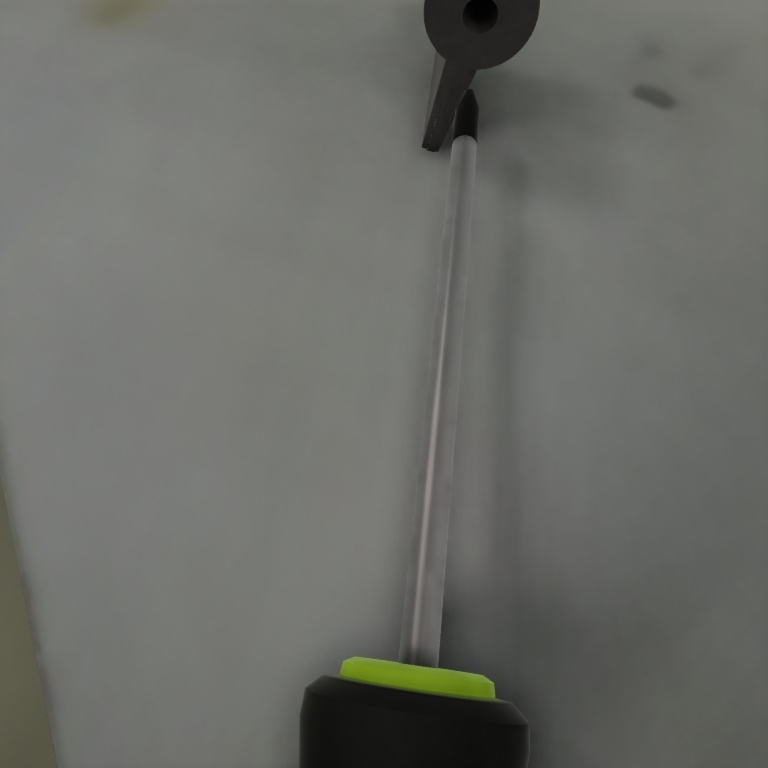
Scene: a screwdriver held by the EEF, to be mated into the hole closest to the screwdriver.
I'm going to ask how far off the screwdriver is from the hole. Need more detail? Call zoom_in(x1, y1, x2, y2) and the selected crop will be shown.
zoom_in(380, 0, 640, 260)
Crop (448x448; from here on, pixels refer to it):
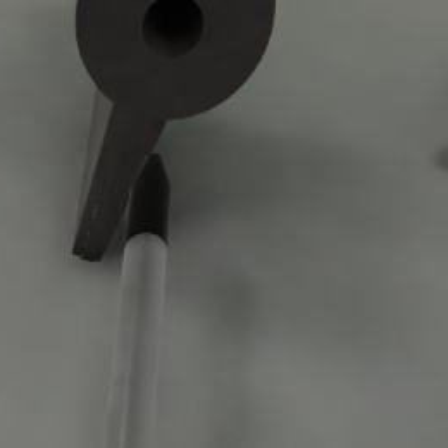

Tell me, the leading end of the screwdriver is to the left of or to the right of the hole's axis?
left

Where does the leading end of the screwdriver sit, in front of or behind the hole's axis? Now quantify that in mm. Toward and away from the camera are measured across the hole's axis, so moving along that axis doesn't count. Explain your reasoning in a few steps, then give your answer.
Leading end at (153, 158), hole at (172, 26)
Gap along the axis ≈ 11.9 mm
Pushed straight in, it lands at (160, 91)
Its miss has a component of 65.0 px away from the viewer
Scale that way ≈ 9.11 px/mm
Offset = 65.0 / 9.11 = 7.1 mm
=> behind, 7.1 mm

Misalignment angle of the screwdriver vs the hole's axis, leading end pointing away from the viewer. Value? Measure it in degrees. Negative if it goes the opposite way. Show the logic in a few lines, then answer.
If it were straight, the screwdriver would be seen about 35° from end-on
It's seen about 35° from end-on
Its tail end leans 35 - 35 = 0°
=> 0

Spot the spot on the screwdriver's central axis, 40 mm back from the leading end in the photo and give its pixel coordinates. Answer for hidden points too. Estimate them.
(128, 439)
